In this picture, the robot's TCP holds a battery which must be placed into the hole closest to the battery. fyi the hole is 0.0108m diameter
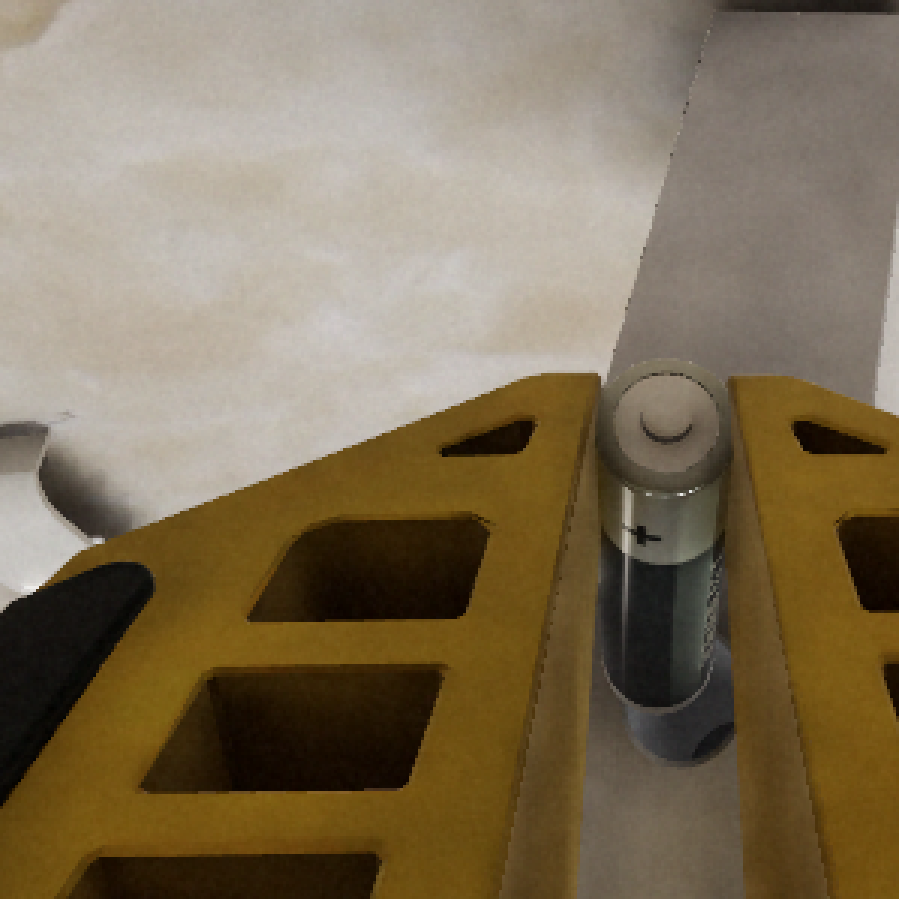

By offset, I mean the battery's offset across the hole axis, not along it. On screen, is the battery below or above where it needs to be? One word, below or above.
above
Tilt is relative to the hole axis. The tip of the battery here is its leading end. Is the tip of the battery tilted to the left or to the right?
The tip is tilted to the left.
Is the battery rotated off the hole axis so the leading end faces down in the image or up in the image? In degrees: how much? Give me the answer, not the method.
0°
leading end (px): (657, 656)
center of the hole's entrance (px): (683, 693)
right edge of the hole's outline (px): (741, 689)
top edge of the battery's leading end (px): (658, 599)
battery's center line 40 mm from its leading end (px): (665, 441)
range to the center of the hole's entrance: 13.3 cm
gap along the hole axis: 3.7 mm
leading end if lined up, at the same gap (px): (674, 679)
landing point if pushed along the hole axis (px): (666, 670)
